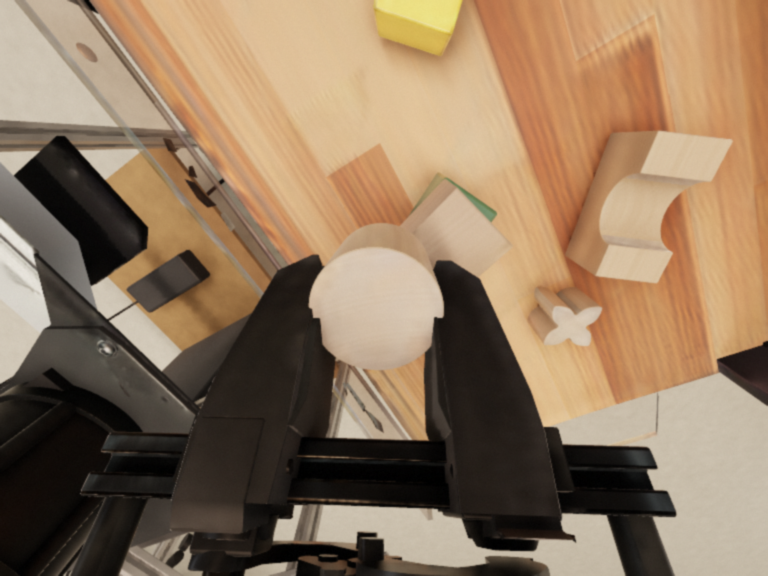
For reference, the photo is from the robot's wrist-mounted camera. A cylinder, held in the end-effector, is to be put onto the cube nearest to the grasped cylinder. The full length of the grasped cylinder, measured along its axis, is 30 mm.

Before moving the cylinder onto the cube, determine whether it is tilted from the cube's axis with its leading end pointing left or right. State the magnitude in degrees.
left, 1.3 degrees

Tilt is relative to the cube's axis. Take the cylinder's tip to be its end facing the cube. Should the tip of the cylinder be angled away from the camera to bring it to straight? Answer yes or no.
no

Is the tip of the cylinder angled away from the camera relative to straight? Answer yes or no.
yes

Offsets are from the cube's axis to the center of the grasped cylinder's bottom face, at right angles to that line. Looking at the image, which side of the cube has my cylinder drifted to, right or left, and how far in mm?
Left, 24.4 mm

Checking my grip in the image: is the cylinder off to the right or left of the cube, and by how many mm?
Left, 24.4 mm

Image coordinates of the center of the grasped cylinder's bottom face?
(382, 270)

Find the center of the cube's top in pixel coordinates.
(455, 247)

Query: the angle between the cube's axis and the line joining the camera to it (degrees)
20.3 degrees

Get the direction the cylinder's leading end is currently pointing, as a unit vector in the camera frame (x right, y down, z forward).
[0.04, -0.35, 0.94]

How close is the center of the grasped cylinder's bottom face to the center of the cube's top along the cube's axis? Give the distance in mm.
22.2 mm

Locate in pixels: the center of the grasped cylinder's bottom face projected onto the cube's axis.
(467, 270)

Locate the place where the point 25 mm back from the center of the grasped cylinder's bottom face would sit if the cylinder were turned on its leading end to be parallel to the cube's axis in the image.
(376, 312)

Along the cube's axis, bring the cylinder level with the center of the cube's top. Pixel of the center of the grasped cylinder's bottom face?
(384, 247)

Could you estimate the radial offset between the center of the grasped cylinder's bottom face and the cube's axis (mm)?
25.1 mm
